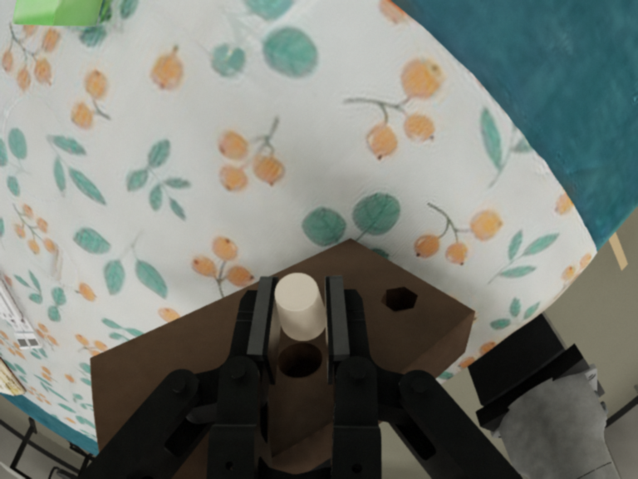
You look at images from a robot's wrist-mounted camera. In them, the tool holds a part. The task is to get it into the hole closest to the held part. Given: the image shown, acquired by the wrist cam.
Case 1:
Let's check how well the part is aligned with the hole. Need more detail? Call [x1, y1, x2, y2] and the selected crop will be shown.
[190, 240, 390, 440]
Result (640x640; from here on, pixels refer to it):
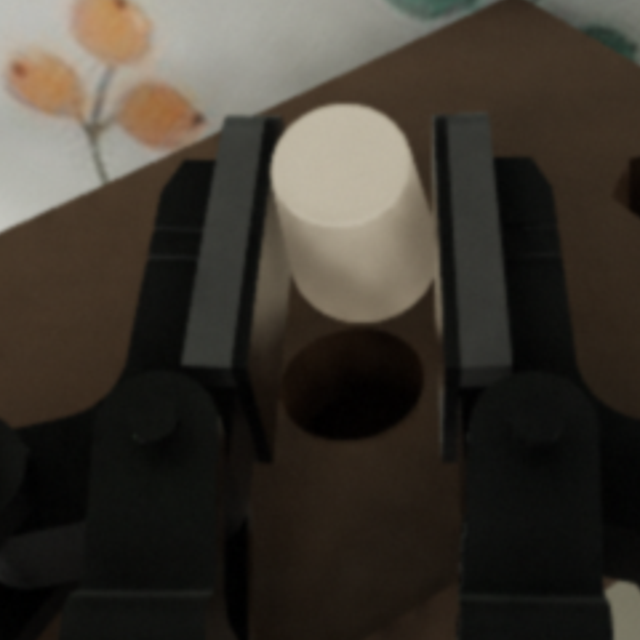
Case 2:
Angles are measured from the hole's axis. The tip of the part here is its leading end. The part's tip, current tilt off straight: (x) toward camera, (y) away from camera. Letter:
y
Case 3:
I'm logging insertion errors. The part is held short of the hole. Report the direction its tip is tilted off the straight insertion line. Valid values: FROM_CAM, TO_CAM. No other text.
FROM_CAM
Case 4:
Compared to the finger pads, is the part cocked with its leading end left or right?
Right
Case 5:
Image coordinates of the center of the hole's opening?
(351, 382)
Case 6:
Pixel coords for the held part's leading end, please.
(364, 253)
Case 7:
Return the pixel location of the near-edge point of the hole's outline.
(364, 438)
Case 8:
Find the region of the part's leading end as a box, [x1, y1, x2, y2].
[290, 186, 439, 323]
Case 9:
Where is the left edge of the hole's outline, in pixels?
(280, 397)
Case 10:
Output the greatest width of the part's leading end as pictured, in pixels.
150
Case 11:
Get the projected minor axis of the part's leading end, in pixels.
137
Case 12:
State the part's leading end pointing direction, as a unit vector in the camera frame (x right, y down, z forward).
[0.06, 0.59, 0.81]
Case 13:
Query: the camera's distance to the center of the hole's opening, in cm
16.2 cm
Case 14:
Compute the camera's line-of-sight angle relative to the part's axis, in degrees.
23
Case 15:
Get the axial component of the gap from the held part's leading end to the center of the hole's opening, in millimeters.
27.0
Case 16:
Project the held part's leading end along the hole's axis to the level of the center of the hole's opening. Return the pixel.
(392, 378)
